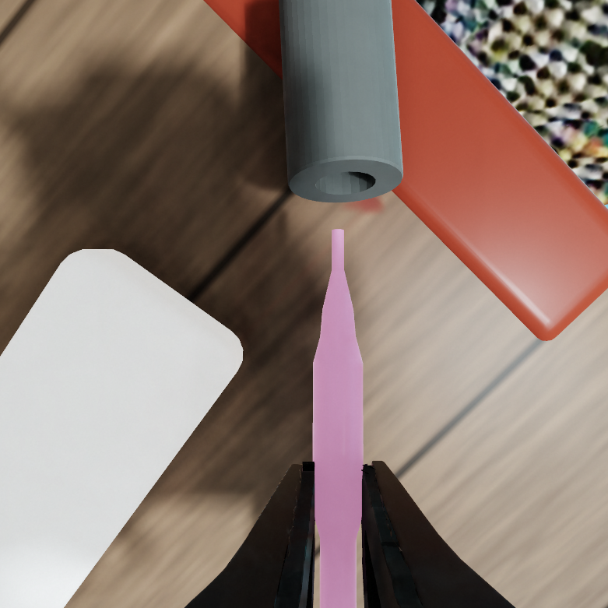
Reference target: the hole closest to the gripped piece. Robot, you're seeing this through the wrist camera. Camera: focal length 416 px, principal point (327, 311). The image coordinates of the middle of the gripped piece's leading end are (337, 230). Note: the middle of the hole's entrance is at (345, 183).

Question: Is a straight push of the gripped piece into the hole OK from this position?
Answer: No. Tilt the gripped piece's back end 3.2 degrees to the right, pivoting on its leading end. Shift the gripped piece 2.3 mm to the right and 4.7 mm nearer to the camera. Then slide it straight in.
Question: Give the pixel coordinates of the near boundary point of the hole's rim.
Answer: (345, 171)
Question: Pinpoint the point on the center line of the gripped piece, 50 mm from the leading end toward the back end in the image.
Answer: (338, 454)
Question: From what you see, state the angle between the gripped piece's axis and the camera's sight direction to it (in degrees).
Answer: 76.0 degrees
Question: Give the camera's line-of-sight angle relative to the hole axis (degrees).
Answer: 69.2 degrees
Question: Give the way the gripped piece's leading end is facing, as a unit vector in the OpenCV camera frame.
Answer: [0.00, -1.00, 0.05]
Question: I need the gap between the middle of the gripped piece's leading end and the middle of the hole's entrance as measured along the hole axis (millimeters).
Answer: 8.9 mm
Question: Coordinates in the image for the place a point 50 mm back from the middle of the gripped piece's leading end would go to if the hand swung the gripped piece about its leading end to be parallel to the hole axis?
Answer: (351, 454)
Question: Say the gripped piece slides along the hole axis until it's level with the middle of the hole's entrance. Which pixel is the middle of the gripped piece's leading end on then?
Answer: (335, 192)
